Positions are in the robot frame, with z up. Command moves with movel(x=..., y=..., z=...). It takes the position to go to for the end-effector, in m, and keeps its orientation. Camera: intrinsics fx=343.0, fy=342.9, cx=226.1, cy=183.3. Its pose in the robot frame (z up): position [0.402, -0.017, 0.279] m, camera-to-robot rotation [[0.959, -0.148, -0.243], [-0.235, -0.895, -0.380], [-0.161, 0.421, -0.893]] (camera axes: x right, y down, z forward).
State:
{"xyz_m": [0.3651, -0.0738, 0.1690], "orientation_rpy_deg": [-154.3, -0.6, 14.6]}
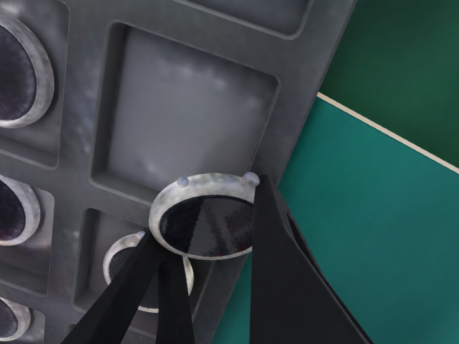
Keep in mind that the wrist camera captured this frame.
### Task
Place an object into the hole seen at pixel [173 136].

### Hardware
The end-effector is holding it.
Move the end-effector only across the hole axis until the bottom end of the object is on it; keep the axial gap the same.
movel(x=0.3549, y=-0.0455, z=0.1690)
